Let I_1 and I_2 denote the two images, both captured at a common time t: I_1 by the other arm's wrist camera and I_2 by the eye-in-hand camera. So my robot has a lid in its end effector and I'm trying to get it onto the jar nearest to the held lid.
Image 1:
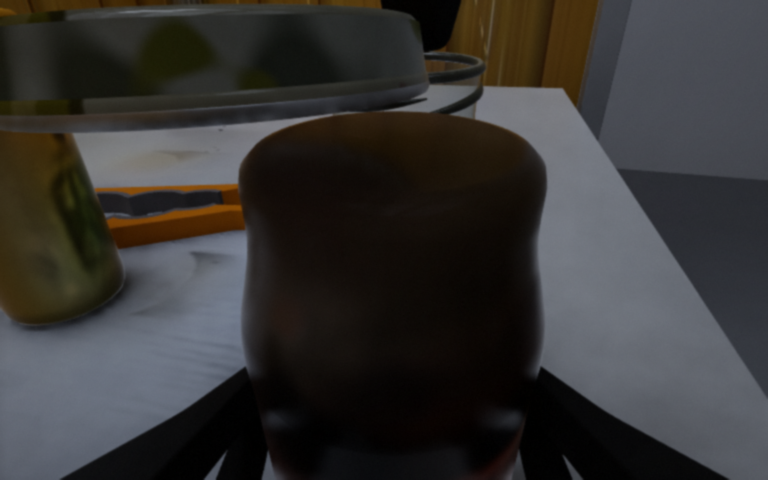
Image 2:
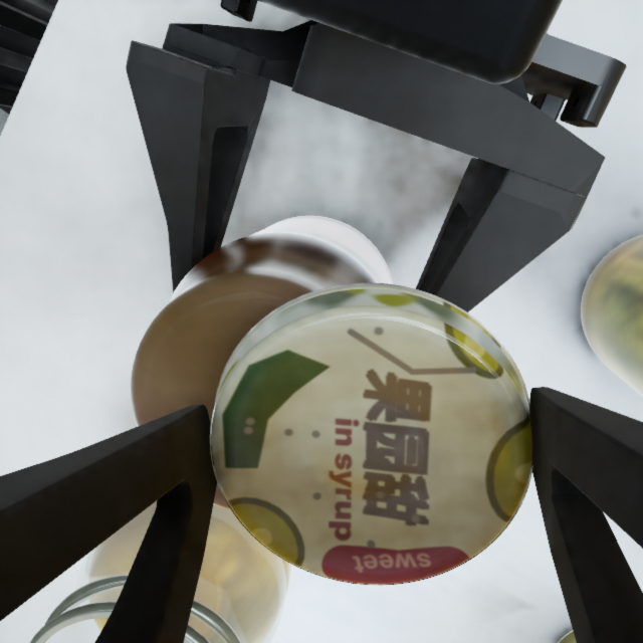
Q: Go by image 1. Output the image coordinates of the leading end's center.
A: [233, 99]

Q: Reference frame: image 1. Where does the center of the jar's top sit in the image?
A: [391, 141]

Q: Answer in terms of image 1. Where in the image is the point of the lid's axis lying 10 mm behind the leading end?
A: [219, 25]

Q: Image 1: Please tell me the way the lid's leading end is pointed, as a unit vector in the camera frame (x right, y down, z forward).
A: [0.04, 0.92, 0.40]

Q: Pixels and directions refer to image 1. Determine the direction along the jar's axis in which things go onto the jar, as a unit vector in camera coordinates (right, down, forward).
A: [0.02, 0.86, 0.50]

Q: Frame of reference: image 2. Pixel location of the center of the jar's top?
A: [248, 405]

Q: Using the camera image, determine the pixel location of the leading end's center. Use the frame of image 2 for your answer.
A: [369, 431]

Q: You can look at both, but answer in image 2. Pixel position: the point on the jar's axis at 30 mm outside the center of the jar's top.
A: [208, 475]

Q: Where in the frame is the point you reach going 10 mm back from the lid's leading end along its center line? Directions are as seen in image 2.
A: [367, 461]

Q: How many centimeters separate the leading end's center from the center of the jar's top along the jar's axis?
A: 0.9 cm

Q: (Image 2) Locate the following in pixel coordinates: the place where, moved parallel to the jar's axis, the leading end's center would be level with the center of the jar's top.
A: [369, 413]

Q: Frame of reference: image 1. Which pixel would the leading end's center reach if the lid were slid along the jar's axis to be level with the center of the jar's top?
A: [243, 157]

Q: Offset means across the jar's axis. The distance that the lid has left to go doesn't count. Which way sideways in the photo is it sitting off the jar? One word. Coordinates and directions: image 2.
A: right

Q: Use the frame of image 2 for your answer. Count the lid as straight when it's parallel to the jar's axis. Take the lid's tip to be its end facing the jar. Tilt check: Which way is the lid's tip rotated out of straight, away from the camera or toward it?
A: The tip is rotated 7° toward the camera.
